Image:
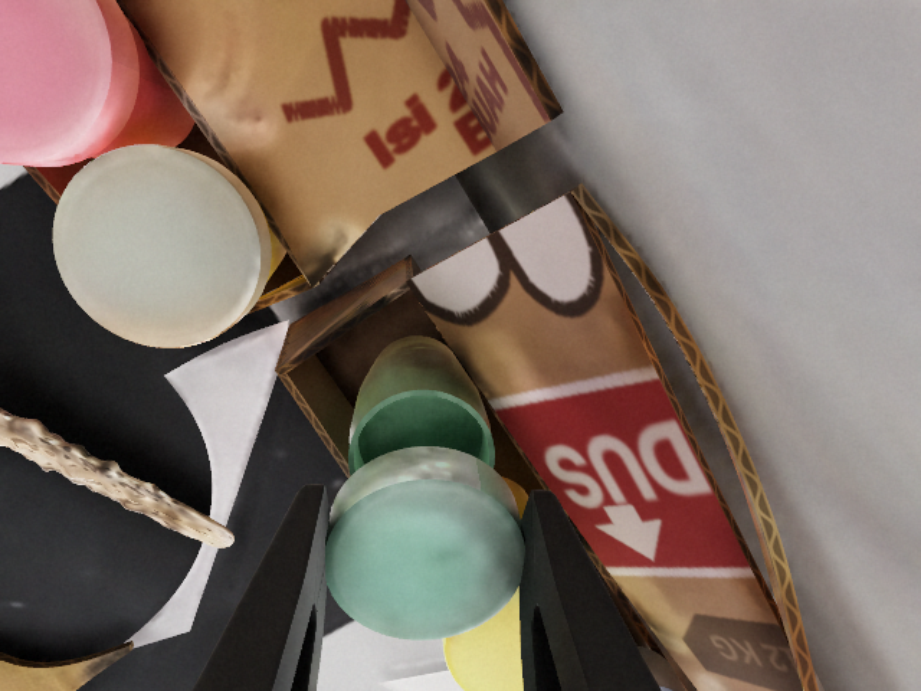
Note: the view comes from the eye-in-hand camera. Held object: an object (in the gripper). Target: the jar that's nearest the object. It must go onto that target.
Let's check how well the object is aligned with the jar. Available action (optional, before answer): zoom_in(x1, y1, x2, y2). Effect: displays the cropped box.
zoom_in(170, 271, 590, 691)
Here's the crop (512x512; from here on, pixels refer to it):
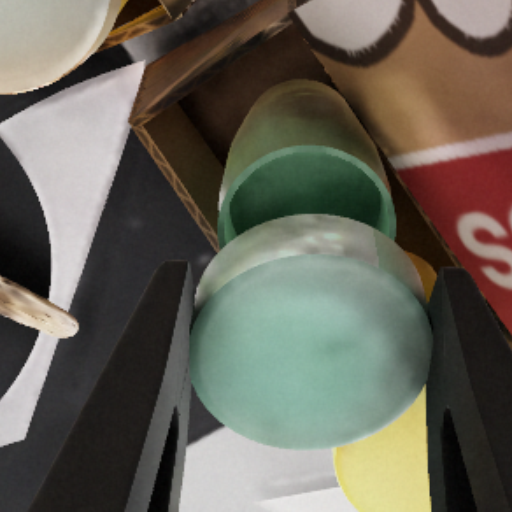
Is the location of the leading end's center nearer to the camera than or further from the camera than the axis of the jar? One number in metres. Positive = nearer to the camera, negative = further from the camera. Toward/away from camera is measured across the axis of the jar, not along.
-0.008
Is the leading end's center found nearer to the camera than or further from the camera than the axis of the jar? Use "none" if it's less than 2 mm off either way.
further
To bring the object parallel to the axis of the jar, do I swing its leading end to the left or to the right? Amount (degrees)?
2 degrees left
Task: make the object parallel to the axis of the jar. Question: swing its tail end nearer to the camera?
yes
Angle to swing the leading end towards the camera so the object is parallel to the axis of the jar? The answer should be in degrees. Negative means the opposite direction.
-8
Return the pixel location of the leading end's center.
[310, 312]
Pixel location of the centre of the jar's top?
[307, 230]
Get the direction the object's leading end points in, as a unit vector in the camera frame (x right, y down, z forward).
[-0.07, -0.37, 0.93]
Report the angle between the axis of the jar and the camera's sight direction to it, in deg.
24
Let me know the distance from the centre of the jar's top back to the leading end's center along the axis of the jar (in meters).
0.008
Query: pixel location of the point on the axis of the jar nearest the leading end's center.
[309, 257]
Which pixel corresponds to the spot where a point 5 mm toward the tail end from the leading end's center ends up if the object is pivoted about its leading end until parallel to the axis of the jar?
[312, 332]
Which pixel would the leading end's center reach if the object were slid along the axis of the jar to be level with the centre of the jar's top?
[308, 281]
